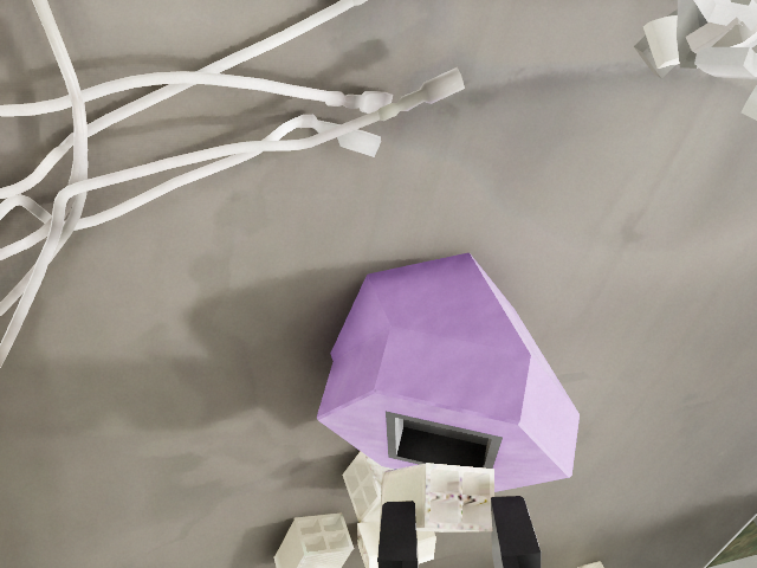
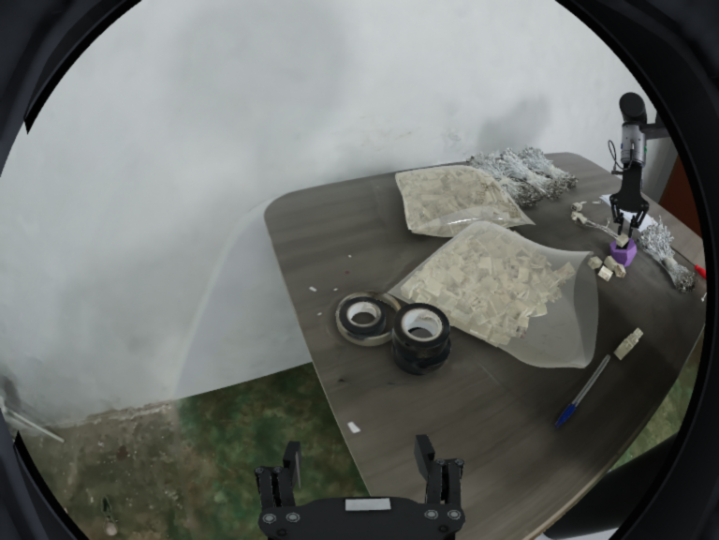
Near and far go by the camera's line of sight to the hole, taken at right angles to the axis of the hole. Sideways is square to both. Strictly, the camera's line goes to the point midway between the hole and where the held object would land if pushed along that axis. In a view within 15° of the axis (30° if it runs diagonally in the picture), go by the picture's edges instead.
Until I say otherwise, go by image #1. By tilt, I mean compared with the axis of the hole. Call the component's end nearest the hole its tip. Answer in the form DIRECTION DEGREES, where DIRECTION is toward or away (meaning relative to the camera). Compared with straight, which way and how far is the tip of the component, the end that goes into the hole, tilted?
toward 10.8
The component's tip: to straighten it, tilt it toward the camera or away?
Away, by 10.8°.
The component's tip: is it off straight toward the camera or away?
Toward, by 10.8°.
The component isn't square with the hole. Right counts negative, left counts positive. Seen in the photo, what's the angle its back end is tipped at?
-11.2°
